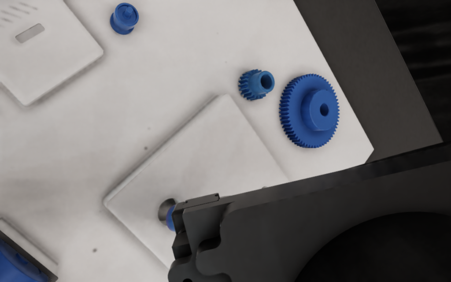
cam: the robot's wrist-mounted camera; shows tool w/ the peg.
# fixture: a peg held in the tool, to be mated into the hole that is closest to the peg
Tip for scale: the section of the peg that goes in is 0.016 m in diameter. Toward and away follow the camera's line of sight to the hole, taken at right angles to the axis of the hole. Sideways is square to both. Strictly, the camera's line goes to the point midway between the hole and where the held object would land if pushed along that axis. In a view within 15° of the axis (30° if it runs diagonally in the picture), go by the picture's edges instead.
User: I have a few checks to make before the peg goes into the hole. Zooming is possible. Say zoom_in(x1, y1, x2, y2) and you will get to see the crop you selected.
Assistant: zoom_in(130, 160, 230, 260)
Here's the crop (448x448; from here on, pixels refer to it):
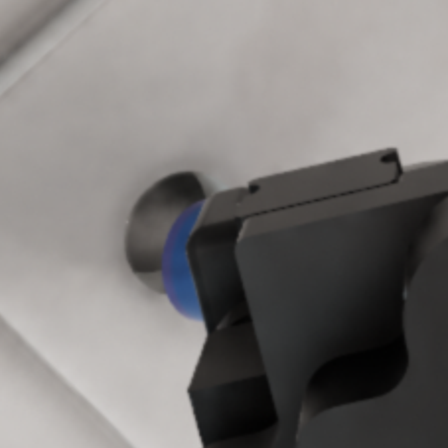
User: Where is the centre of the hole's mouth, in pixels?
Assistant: (185, 233)
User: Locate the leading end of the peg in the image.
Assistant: (205, 259)
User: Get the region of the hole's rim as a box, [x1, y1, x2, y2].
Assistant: [126, 172, 241, 295]
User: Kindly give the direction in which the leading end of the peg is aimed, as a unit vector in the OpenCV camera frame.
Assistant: [-0.78, 0.10, 0.62]
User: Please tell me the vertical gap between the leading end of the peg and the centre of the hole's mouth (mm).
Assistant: 6
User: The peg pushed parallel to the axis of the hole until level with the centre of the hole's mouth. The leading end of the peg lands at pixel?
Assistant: (190, 250)
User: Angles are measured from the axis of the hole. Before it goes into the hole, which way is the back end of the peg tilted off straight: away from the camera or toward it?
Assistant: The back end is tilted 15° away from the camera.
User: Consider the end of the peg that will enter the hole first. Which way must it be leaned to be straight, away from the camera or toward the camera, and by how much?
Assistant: Away from the camera, 15°
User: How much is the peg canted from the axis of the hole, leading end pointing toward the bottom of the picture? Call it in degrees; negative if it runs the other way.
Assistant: 16
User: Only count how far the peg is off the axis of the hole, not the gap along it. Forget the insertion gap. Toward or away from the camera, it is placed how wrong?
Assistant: Too far away from the camera
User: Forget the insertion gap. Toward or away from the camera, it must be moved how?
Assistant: Toward the camera
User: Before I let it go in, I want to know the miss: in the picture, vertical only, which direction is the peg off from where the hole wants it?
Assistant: Down
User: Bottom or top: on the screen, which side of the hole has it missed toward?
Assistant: bottom
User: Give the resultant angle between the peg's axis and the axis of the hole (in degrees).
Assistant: 22
